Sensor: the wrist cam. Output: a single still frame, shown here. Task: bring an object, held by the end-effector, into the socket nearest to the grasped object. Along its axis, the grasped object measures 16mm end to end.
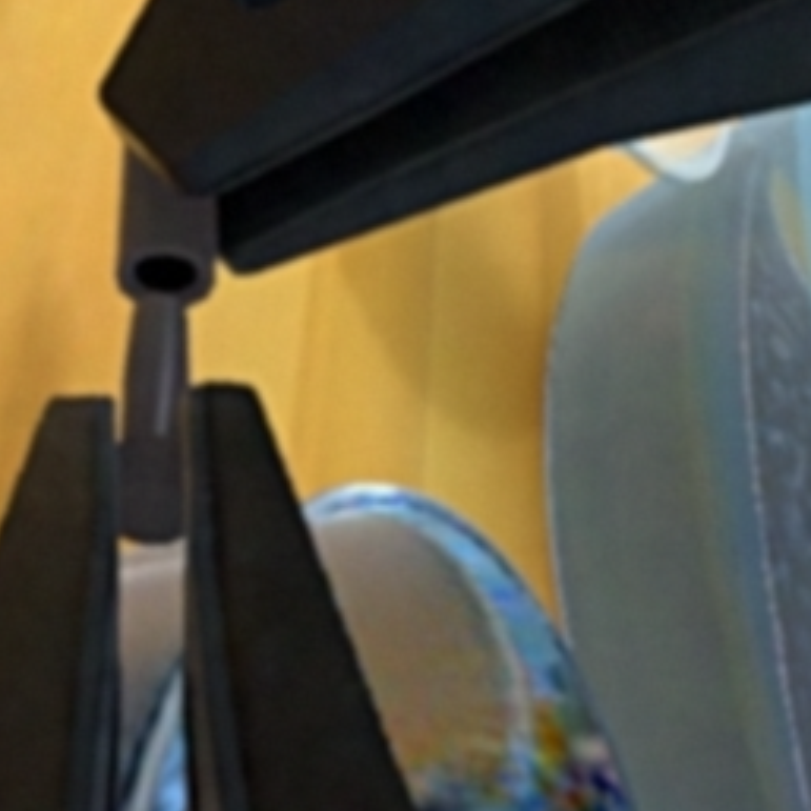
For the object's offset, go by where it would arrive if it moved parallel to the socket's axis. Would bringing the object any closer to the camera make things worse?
Yes

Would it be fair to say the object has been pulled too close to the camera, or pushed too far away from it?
pulled

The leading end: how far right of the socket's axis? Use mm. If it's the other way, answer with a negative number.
0

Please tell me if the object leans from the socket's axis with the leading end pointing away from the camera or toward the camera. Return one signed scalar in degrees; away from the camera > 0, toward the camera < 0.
+5

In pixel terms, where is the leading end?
(159, 315)

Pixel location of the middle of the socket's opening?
(165, 278)

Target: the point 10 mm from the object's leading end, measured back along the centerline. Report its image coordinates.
(153, 433)

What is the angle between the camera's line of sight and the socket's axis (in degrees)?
53

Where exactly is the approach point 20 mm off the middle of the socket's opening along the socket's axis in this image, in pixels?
(155, 525)

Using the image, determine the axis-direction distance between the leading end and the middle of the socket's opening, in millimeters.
6

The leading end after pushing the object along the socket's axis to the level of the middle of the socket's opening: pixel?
(162, 244)
